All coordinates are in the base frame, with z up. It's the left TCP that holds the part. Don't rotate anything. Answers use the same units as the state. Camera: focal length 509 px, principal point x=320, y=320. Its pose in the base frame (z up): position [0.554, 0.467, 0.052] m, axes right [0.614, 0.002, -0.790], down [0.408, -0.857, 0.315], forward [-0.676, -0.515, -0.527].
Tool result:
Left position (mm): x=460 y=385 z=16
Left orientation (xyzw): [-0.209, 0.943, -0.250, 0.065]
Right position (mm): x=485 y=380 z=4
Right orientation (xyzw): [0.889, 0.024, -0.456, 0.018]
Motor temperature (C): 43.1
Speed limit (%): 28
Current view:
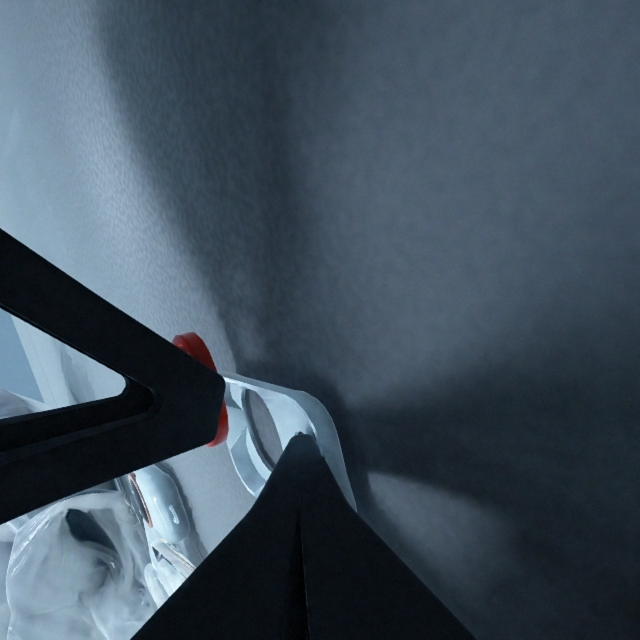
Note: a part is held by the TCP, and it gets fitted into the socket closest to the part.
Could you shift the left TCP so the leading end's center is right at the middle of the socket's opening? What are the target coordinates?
x=478 y=373 z=10
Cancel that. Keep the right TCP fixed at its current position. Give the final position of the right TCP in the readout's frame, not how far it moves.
x=485 y=380 z=4
